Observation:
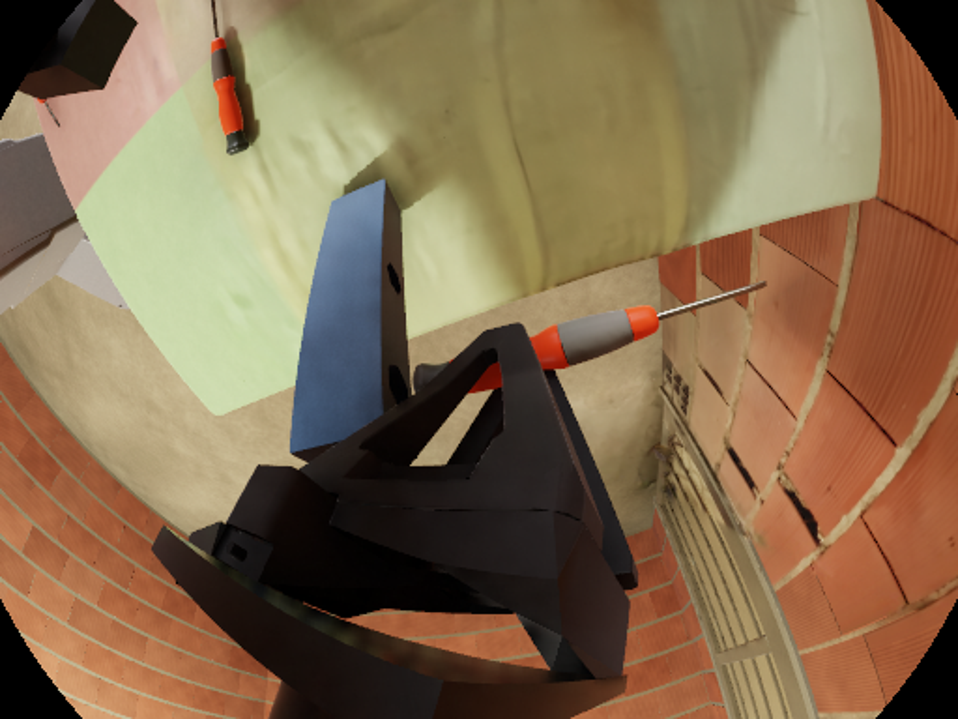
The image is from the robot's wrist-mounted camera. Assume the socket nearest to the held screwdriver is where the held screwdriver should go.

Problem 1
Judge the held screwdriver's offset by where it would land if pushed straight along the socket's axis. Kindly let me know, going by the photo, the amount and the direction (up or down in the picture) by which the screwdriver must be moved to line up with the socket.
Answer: Up, 2.3 mm

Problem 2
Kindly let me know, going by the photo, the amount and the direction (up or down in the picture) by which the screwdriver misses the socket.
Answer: Down, 2.3 mm

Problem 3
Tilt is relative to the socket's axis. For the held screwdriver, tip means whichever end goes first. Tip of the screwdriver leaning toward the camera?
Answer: No
